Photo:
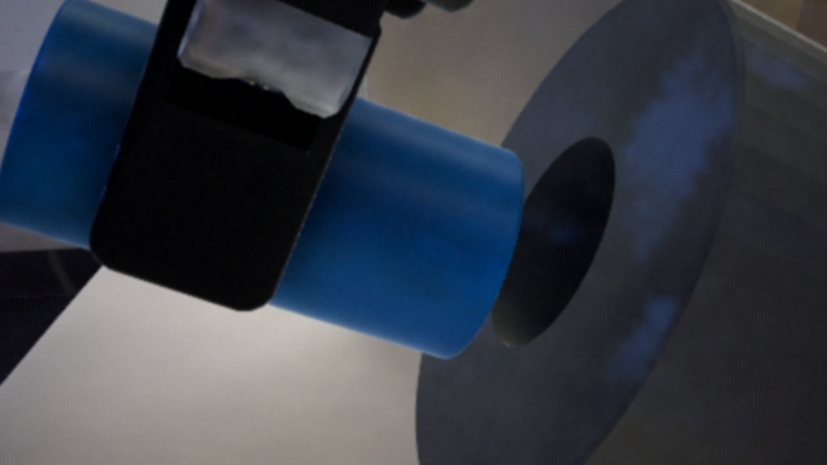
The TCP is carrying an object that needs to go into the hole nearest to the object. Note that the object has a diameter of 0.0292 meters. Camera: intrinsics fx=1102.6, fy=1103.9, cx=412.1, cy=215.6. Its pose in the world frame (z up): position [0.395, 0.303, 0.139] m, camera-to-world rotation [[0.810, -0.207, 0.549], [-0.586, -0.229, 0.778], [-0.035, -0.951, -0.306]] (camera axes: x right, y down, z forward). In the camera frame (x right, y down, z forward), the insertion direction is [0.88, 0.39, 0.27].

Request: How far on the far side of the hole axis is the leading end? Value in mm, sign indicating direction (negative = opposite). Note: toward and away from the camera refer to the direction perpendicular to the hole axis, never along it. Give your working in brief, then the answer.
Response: Leading end at (477, 254), hole at (549, 240)
Gap along the axis ≈ 16.5 mm
Pushed straight in, it lands at (580, 300)
Its miss has a component of 52.5 px nearer to the camera
Scale that way ≈ 2.76 px/mm
Offset = 52.5 / 2.76 = 19.0 mm
=> -19.0

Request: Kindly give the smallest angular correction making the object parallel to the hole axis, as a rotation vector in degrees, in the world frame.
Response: [3, 5, 1]

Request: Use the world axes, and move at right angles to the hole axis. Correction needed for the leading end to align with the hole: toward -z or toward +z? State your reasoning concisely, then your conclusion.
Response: Move toward the bottom of the picture ≈ -6.1 mm, along [-0.51, 0.04, -0.86]
Move further from the camera ≈ 19.1 mm, along [0.36, 0.92, -0.17]
z: -6.1 × -0.86 + 19.1 × -0.17 = 2.0 mm
=> +z

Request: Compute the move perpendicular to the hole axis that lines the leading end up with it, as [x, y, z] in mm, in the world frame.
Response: [10.0, 17.2, 2.0]

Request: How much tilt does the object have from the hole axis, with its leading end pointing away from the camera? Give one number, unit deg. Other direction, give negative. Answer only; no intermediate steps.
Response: -2

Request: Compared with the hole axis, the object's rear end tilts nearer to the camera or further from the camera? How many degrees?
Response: 2 deg further

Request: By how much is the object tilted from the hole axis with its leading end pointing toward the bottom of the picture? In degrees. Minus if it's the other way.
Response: -5

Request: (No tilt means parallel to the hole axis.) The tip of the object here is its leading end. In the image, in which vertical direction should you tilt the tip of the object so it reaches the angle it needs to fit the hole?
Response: Down

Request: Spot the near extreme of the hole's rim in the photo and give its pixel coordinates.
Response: (594, 258)

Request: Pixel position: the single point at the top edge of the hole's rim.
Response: (595, 137)

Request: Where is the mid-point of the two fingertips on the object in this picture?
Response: (184, 228)

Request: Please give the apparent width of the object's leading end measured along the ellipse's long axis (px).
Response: 217

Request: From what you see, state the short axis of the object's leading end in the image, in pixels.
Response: 64

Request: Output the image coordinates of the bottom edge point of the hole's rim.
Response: (503, 343)

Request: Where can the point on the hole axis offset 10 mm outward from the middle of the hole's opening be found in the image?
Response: (493, 215)

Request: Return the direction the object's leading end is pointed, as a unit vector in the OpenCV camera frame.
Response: [0.92, 0.31, 0.23]

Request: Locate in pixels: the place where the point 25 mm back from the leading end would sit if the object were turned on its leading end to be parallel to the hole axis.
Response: (309, 180)
